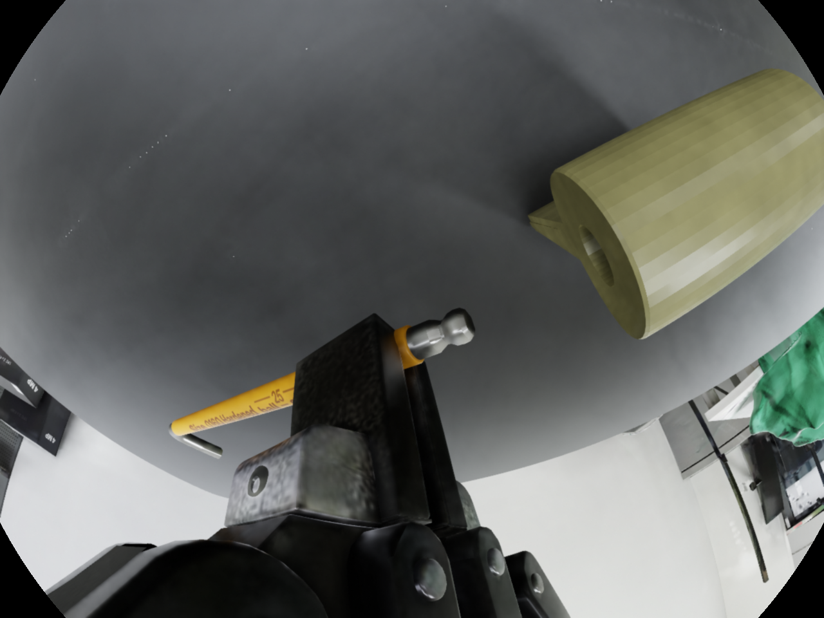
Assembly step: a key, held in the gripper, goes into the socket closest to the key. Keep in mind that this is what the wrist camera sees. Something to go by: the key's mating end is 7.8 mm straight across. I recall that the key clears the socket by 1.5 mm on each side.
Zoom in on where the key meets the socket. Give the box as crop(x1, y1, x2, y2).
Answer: crop(330, 80, 700, 450)
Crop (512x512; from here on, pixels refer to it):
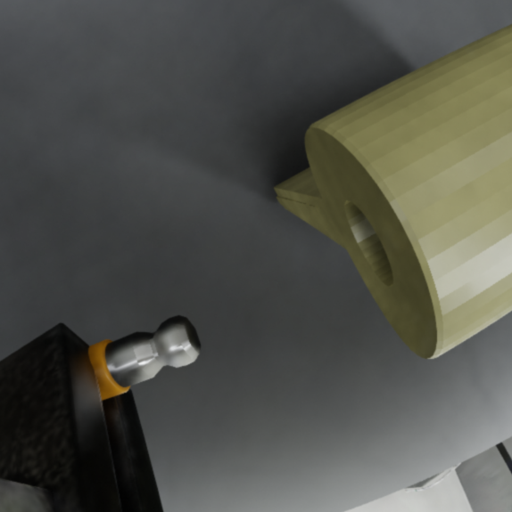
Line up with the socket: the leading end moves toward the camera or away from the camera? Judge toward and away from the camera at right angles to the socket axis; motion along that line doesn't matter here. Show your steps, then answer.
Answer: Leading end at (193, 335), socket at (368, 243)
Gap along the axis ≈ 23.9 mm
Pushed straight in, it lands at (362, 245)
Its miss has a component of 6.2 px away from the camera
Scale that way ≈ 1.84 px/mm
Offset = 6.2 / 1.84 = 3.4 mm
Answer: toward
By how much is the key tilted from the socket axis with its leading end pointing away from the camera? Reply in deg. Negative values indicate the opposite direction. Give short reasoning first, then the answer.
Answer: Leading end at (193, 335)
10 mm back along its center line: (126, 362)
If it were straight, that would be at (127, 368)
The difference has a component of 1.8 px away from the camera
At about 2.76 px/mm, that's 1.8 / 2.76 = 0.7 mm
Its rear end leans asin(0.7 / 10) = 4° that way, so its leading end points toward the camera
Answer: -4
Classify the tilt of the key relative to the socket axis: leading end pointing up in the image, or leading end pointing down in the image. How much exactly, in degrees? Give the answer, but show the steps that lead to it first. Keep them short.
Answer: Leading end at (193, 335)
10 mm back along its center line: (126, 362)
If it were straight, that would be at (127, 368)
The difference has a component of 6.3 px up in the image
At about 7.51 px/mm, that's 6.3 / 7.51 = 0.8 mm
Its rear end leans asin(0.8 / 10) = 5° that way, so its leading end points down in the image
Answer: down, 5°
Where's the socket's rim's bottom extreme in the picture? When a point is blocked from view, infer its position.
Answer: (390, 286)
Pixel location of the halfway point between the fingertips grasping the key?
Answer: (42, 385)
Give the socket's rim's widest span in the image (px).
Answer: 96 px
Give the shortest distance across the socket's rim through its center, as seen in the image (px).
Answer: 21 px
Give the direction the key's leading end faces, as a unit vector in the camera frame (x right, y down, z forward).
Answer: [0.83, -0.37, -0.41]
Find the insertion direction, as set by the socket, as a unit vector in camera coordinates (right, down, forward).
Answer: [0.82, -0.45, -0.34]
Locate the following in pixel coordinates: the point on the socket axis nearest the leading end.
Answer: (189, 339)
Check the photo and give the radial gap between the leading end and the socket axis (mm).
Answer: 3.3 mm
